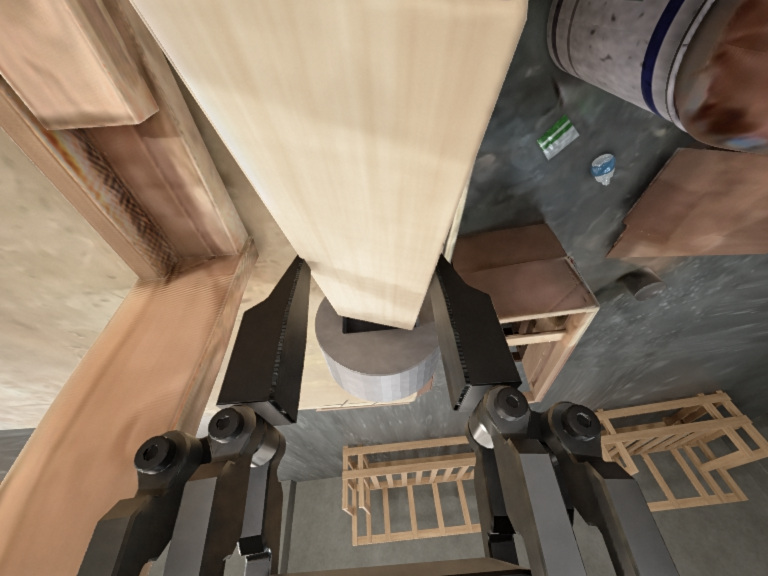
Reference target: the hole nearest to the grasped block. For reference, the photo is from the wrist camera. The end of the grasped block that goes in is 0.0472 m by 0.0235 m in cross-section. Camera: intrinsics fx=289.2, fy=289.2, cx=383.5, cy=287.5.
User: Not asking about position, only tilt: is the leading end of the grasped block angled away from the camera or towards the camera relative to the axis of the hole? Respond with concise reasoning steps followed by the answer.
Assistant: If it were straight, the grasped block would be seen about 40° from end-on
It's seen about 17° from end-on
Its tail end leans 40 - 17 = 23° towards the camera, so its leading end points away from the camera
Answer: Away
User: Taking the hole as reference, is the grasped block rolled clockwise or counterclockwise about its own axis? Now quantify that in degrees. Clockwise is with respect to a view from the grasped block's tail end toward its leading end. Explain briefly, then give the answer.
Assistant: Across its leading end, its midline runs from (342, 297) to (415, 312)
Matched to the hole, that would run from (341, 308) to (416, 301)
So it's rolled about 18° clockwise
Answer: Clockwise, 18 degrees
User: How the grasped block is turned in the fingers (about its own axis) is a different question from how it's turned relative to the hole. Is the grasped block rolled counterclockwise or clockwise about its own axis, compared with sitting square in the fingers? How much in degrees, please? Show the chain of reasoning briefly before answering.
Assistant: Across its leading end, its midline runs from (342, 297) to (415, 312)
Square in the fingers, that would run from (341, 307) to (416, 302)
So it's rolled about 16° clockwise
Answer: Clockwise, 16 degrees
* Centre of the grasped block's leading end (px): (378, 305)
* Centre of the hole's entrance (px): (380, 314)
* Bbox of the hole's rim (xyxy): [342, 296, 420, 334]
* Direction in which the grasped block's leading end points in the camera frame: [0.02, 0.34, 0.94]
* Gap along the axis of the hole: 9.7 mm
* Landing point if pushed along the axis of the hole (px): (379, 314)
